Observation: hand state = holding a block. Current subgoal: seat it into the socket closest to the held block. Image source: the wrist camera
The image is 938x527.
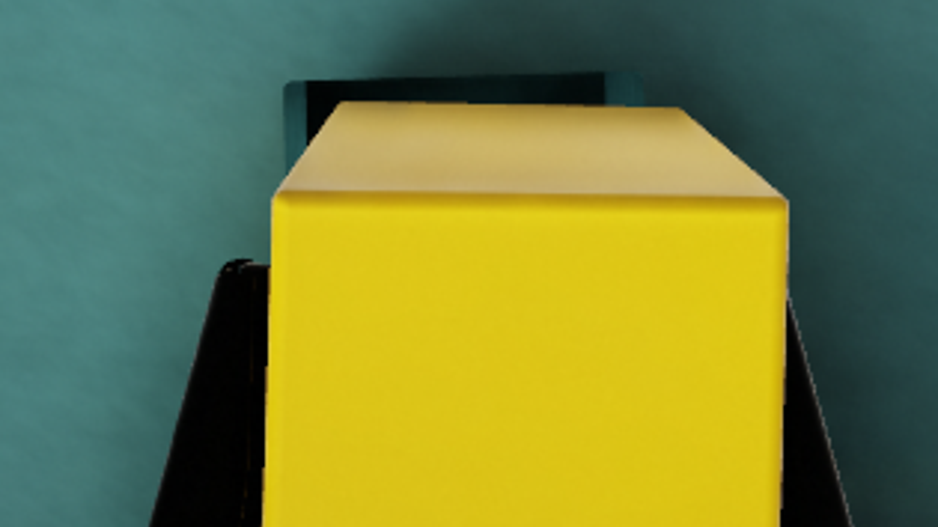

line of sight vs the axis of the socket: 9°
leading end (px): (507, 263)

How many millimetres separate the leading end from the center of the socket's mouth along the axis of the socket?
Can't tell exactly when looking along the axis: roughly 0 to 14 mm. A side view would help.

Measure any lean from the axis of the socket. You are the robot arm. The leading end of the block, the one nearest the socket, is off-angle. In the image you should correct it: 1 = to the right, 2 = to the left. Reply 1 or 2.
2
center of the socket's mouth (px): (469, 243)
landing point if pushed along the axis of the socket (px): (506, 261)

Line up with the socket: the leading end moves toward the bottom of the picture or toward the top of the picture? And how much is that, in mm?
up, 1 mm

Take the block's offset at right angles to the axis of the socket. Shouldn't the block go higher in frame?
Yes

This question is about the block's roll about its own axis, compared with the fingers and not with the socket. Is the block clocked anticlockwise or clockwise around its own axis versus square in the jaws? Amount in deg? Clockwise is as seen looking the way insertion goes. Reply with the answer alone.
clockwise, 1°
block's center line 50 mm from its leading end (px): (528, 437)
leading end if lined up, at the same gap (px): (469, 246)

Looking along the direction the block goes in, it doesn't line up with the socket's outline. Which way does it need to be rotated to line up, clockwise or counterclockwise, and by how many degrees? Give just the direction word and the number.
counterclockwise 3
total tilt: 2°
